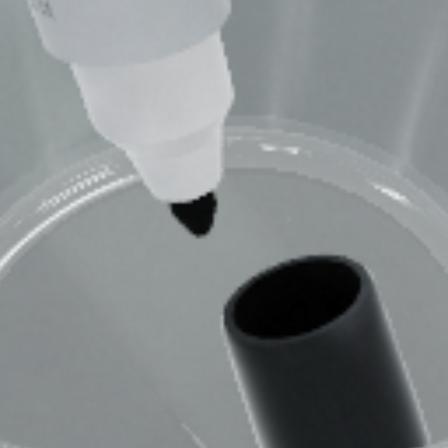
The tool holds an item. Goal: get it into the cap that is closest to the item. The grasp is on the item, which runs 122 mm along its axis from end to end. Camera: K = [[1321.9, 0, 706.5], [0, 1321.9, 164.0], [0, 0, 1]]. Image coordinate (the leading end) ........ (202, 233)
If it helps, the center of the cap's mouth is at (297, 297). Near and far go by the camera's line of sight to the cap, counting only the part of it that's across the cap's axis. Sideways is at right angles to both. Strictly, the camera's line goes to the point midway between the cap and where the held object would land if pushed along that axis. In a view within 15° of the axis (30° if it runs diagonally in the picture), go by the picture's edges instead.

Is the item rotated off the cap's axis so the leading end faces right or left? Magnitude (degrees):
left, 3°
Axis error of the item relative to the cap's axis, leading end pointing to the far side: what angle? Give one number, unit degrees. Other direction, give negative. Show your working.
Leading end at (202, 233)
20 mm back along its center line: (150, 60)
If it were straight, that would be at (135, 53)
The difference has a component of 9.4 px to the near side
At about 4.27 px/mm, that's 9.4 / 4.27 = 2.2 mm
Its rear end leans asin(2.2 / 20) = 6° that way, so its leading end points to the far side
Final answer: +6
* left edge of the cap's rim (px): (232, 320)
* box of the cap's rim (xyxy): [232, 260, 361, 338]
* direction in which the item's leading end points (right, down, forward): [0.01, 0.81, 0.59]
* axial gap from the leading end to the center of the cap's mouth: 11.4 mm
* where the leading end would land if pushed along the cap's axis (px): (235, 323)
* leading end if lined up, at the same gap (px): (267, 208)
